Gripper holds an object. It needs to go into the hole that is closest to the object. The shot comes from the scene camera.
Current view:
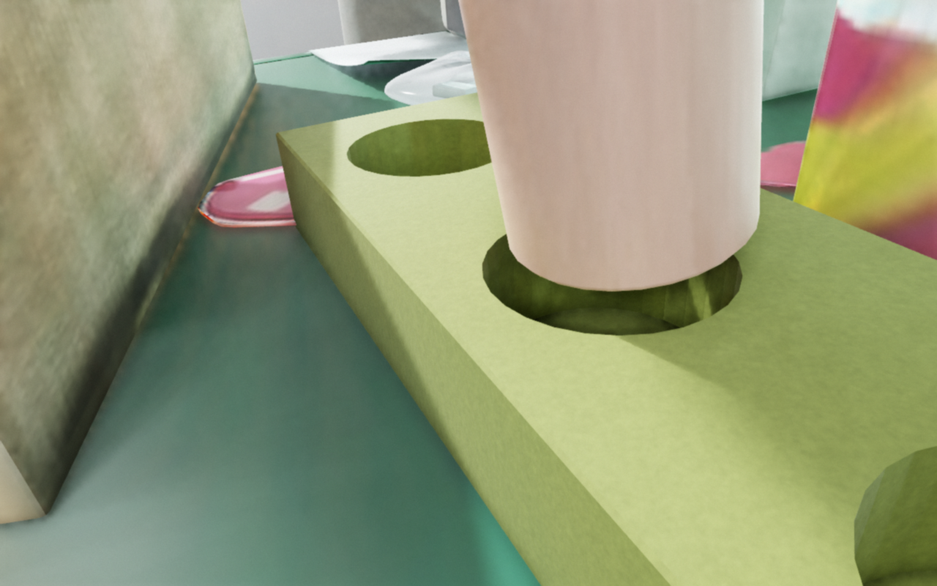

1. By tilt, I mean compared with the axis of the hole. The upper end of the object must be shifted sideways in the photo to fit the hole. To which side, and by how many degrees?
Right, 7.8°
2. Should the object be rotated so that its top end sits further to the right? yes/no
yes
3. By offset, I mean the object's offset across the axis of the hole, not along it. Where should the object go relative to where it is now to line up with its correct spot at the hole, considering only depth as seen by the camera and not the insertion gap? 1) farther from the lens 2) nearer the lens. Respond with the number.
2
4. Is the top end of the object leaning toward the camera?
Yes
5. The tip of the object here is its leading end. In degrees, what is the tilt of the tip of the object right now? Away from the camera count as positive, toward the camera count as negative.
+3.5°
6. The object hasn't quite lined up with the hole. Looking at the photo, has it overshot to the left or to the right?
It has overshot to the right.
